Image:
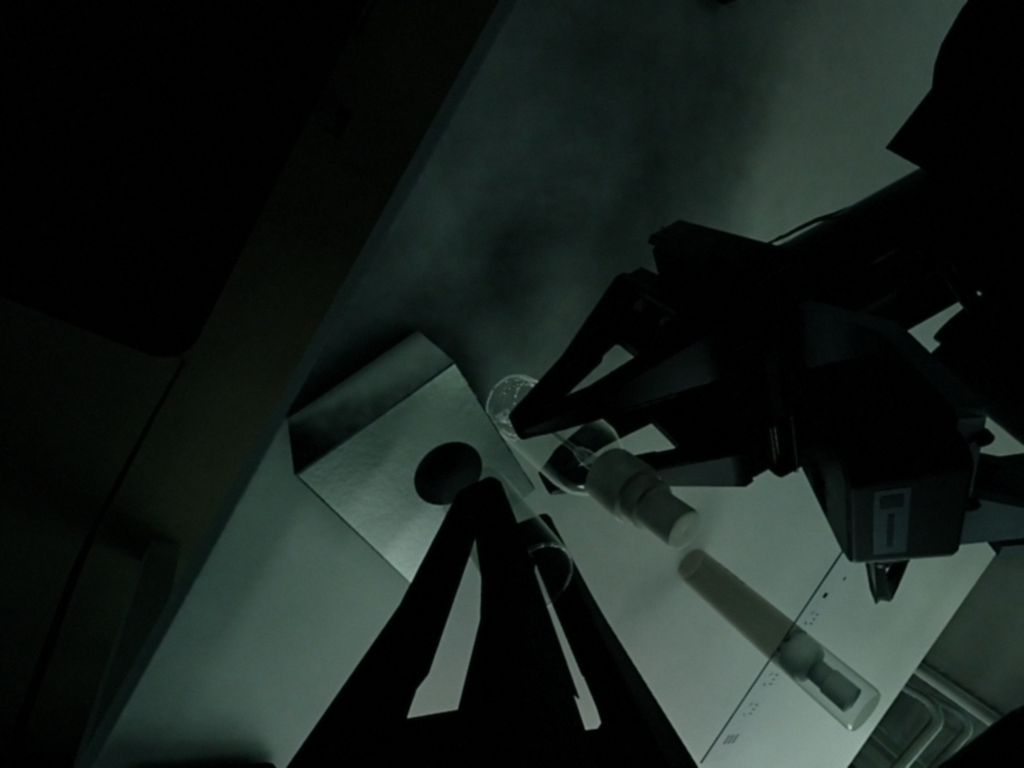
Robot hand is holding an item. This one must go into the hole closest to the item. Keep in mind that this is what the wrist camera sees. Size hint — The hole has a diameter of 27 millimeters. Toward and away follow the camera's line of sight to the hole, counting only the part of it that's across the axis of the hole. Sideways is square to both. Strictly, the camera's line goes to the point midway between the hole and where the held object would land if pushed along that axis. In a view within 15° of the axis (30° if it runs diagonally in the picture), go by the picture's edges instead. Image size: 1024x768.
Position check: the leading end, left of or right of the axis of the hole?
right
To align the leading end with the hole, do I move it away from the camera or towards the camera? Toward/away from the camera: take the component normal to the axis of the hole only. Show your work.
Leading end at [476, 499], hole at [449, 474]
Gap along the axis ≈ 24.2 mm
Pushed straight in, it lands at [451, 464]
Its miss has a component of 6.6 px towards the camera
Scale that way ≈ 2.13 px/mm
Offset = 6.6 / 2.13 = 3.1 mm
So: away
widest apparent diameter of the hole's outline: 73 px
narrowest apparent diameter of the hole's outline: 57 px
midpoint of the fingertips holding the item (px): [507, 508]
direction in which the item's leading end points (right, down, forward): [-0.45, -0.32, 0.84]
